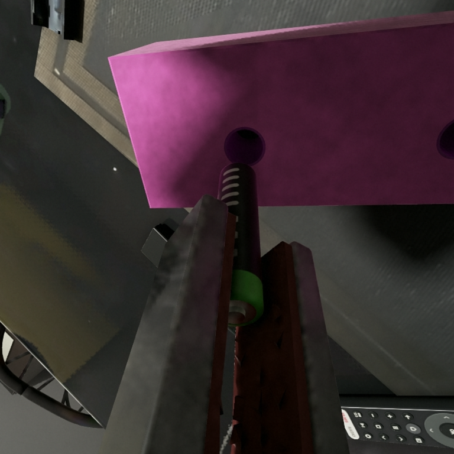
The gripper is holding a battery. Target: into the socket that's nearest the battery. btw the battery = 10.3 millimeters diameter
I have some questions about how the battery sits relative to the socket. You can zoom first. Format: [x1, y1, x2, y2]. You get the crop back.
[150, 100, 340, 290]
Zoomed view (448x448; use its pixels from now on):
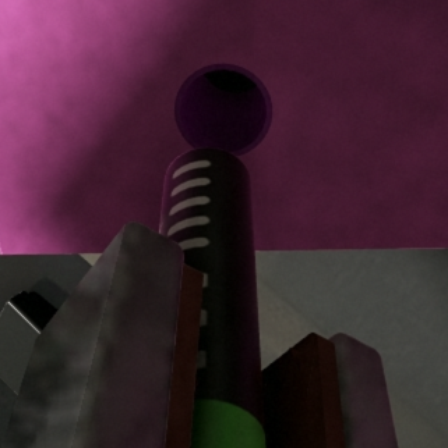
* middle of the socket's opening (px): (223, 112)
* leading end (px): (207, 182)
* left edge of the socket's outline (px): (180, 103)
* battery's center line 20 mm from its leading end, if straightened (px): (186, 275)
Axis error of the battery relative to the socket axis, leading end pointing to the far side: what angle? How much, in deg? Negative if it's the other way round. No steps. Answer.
-6
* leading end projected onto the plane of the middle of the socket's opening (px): (226, 99)
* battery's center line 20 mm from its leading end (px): (204, 294)
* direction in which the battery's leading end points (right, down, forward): [0.04, -0.67, 0.74]
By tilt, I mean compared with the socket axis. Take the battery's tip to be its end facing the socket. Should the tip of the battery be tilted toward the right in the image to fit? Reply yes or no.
yes
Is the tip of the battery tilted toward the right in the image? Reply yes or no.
no
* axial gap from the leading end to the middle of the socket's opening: 28 mm
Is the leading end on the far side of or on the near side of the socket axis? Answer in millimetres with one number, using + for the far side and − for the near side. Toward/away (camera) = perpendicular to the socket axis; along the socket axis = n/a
-2
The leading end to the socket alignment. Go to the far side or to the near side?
far side
